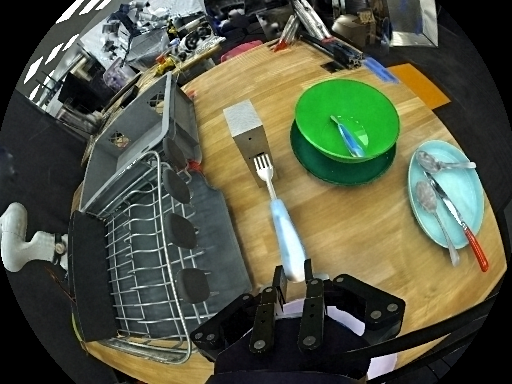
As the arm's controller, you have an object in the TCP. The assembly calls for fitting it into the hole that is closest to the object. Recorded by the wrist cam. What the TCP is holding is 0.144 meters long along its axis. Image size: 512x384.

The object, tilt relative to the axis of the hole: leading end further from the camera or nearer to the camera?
nearer
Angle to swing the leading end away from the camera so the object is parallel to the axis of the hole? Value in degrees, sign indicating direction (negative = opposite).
5
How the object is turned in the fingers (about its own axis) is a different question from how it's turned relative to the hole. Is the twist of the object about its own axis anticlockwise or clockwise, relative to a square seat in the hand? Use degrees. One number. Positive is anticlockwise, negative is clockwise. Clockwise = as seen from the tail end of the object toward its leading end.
-7
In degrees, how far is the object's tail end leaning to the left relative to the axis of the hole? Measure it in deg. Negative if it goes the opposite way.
4
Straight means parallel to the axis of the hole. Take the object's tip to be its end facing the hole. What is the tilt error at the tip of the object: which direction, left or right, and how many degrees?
Right, 4°
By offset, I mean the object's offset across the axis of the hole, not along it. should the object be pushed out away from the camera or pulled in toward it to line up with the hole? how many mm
pushed out away from the camera, 7.5 mm
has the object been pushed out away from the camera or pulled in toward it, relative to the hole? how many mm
pulled in toward the camera, 7.5 mm
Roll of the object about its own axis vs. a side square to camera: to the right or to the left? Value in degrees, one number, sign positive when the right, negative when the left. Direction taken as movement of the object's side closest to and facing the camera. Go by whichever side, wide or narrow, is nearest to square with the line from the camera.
-1
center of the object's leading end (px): [260, 156]
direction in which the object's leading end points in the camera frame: [-0.26, -0.90, 0.34]
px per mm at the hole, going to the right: 0.8
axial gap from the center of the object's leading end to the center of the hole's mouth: 0.85 cm
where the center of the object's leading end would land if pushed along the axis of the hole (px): [258, 150]
